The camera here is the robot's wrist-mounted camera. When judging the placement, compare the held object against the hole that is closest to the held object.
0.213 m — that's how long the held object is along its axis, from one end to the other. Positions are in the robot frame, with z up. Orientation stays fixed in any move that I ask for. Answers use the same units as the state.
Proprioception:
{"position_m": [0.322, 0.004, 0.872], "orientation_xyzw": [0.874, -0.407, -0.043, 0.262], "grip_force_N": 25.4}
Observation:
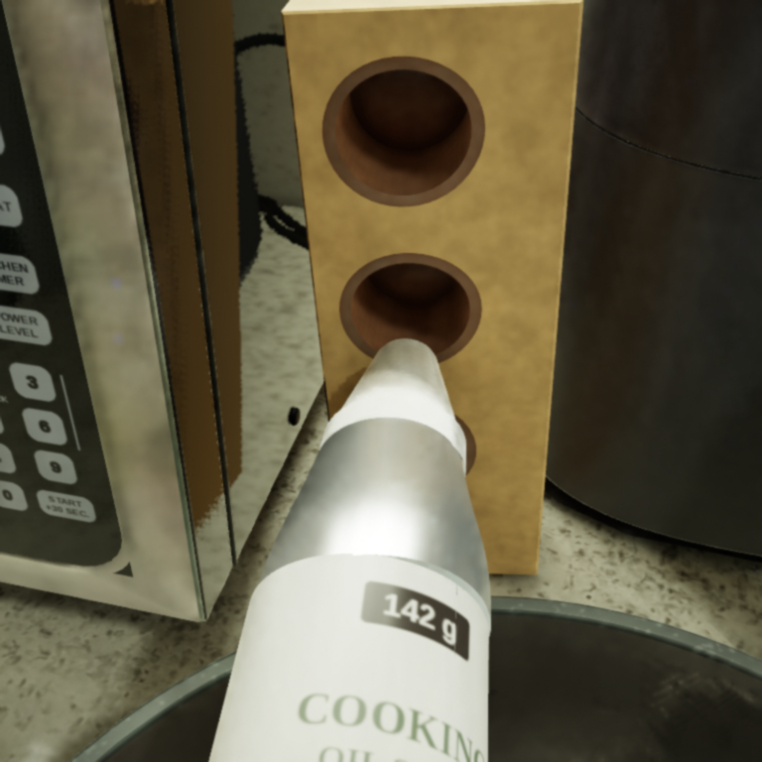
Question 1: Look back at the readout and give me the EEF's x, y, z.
[0.322, 0.004, 0.872]
